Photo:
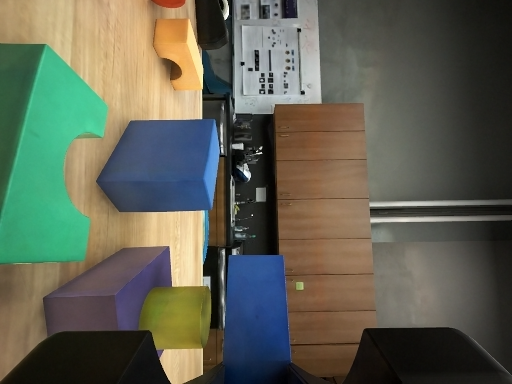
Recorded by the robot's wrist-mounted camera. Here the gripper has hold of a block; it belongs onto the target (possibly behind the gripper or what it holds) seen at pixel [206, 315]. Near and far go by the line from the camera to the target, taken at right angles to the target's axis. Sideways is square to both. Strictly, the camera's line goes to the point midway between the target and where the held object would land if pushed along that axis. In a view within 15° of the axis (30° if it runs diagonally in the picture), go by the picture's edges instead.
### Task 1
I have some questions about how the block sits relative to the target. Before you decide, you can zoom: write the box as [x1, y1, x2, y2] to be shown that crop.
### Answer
[110, 164, 330, 384]
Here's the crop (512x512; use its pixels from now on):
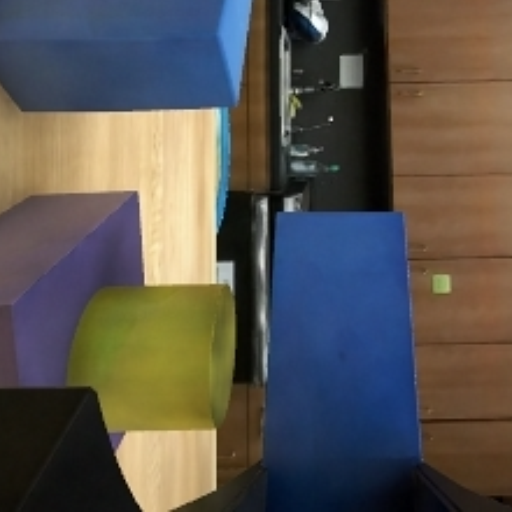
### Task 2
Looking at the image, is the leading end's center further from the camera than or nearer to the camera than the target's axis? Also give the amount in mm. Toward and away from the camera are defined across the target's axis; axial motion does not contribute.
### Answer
Can't tell exactly from this view: probably between 4 mm nearer and 11 mm further. I'd look again from closer, or from another side.
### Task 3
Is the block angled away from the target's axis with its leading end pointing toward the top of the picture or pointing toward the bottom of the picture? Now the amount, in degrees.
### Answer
up, 1°
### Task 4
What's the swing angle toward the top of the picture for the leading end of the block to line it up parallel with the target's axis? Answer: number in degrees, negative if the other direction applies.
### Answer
-1
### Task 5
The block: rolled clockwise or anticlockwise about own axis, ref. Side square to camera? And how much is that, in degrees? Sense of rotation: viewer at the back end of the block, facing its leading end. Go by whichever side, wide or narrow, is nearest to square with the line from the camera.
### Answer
clockwise, 3°
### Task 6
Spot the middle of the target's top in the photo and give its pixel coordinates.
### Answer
[224, 352]
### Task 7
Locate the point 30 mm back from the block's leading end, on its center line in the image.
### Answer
[378, 370]
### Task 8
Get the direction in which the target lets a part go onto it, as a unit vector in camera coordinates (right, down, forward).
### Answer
[-1.00, 0.02, 0.00]
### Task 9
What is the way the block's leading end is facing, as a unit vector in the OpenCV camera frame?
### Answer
[-1.00, 0.00, -0.01]
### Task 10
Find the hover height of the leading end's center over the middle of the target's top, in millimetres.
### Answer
16 mm
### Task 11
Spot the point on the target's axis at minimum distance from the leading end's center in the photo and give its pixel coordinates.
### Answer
[278, 350]
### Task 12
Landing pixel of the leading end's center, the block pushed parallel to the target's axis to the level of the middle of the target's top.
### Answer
[227, 372]
